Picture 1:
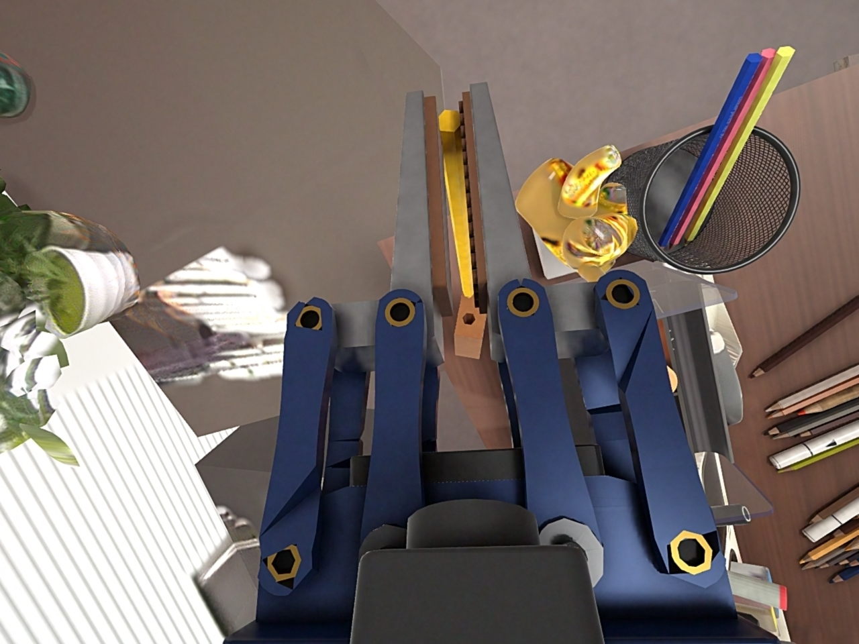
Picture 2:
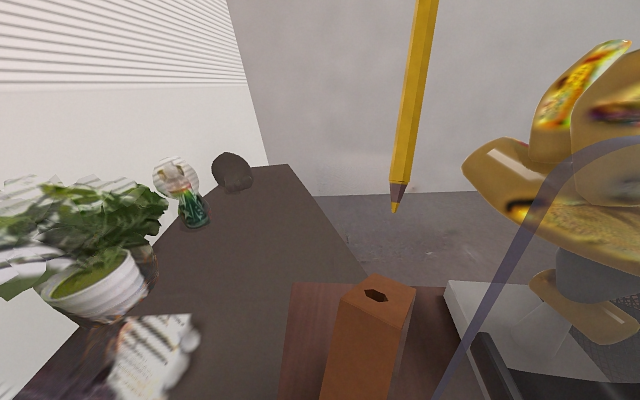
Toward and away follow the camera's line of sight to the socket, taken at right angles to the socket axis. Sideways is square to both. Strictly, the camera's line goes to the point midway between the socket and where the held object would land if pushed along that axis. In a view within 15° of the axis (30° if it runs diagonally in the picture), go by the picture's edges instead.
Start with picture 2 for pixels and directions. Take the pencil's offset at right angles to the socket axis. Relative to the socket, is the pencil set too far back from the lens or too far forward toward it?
Too far back from the lens, 3.3 mm.

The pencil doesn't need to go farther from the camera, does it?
No, it doesn't.

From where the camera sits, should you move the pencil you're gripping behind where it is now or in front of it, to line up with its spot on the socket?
In front

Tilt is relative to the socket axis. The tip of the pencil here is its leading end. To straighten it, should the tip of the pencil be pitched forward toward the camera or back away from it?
The tip should be pitched forward toward the camera.

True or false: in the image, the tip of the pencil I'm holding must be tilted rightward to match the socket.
False

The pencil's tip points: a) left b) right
b

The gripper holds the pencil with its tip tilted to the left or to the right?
The tip is tilted to the right.
